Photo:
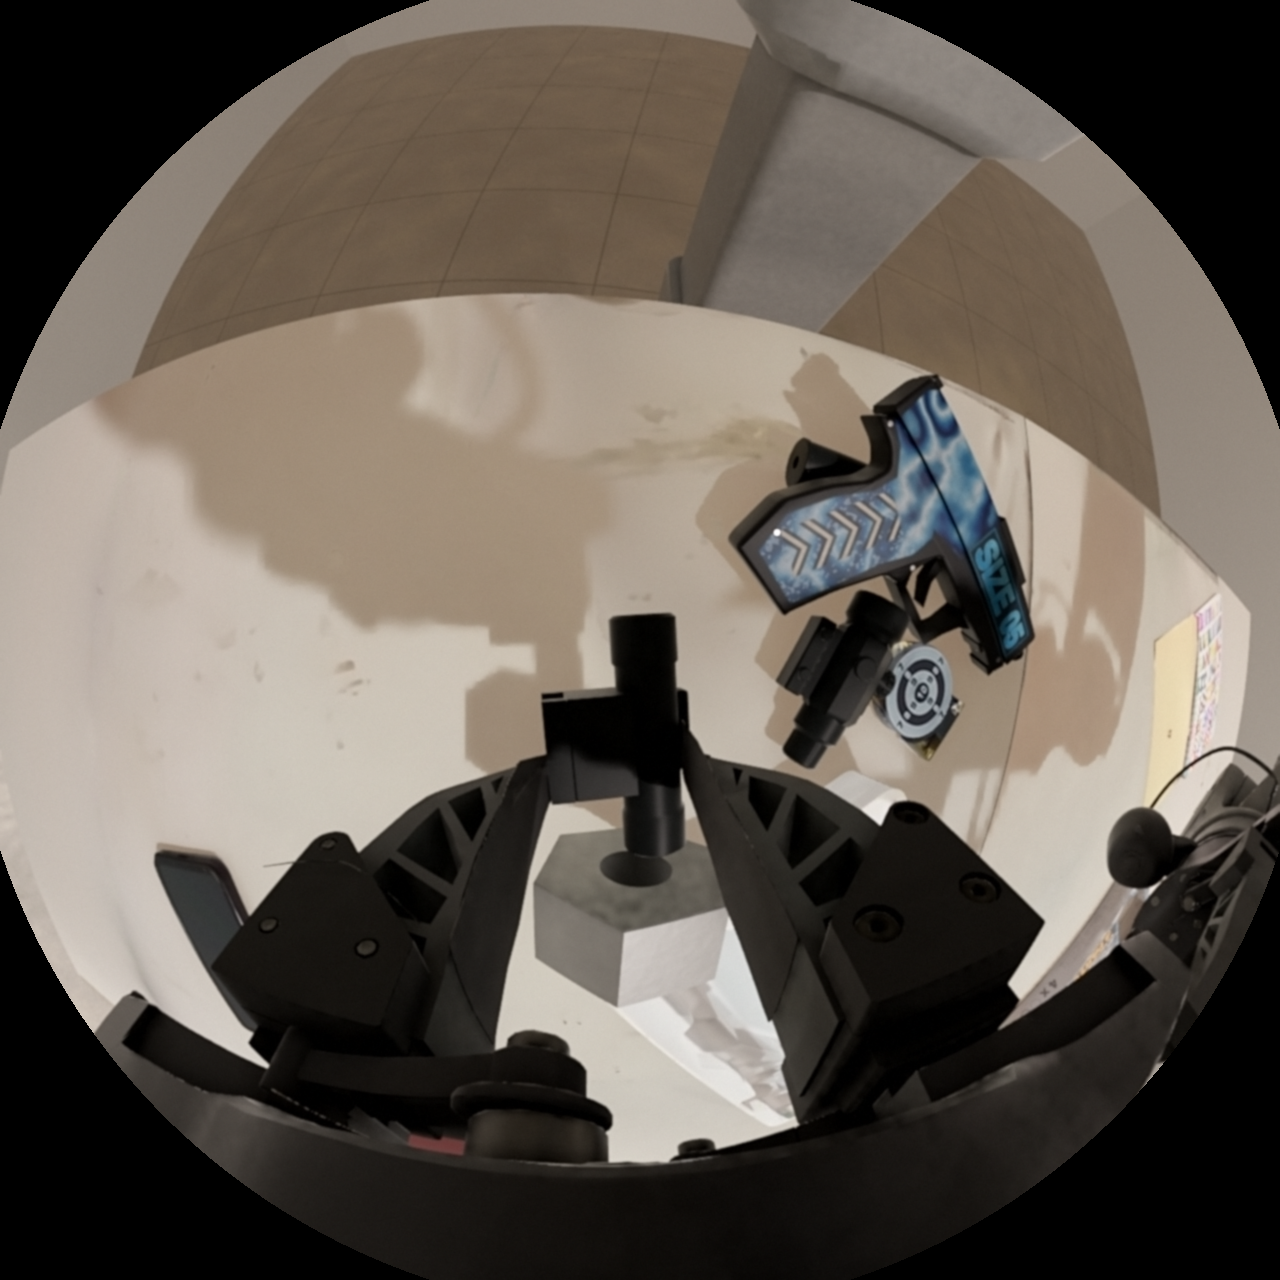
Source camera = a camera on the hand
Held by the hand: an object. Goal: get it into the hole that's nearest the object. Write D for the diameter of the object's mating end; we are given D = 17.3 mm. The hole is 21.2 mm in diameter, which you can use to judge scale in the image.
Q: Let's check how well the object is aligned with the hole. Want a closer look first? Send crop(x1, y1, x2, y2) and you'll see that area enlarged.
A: crop(450, 610, 840, 1000)
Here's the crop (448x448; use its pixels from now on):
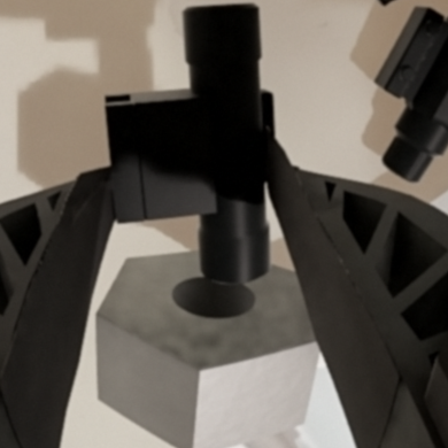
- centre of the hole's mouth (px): [213, 296]
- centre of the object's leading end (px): [235, 269]
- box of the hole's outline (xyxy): [171, 276, 255, 318]
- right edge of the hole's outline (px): [255, 299]
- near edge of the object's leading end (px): [234, 287]
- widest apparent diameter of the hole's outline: 84 px
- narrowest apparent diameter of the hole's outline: 42 px
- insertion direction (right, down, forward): [-0.08, 1.00, 0.06]
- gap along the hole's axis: 9.2 mm
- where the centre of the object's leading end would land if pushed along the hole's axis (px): [232, 300]

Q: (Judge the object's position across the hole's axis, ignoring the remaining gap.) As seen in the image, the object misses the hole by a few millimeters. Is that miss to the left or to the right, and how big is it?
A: To the right, 4.8 mm

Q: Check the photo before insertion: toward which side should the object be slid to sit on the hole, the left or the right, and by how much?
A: The left, 4.8 mm

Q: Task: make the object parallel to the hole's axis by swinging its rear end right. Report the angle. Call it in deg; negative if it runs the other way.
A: 8

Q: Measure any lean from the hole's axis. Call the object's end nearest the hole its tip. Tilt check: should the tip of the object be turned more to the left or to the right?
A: left

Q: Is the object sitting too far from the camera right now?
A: No

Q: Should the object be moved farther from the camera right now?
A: Yes

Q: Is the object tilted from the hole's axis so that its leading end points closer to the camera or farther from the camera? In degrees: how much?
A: closer, 1°
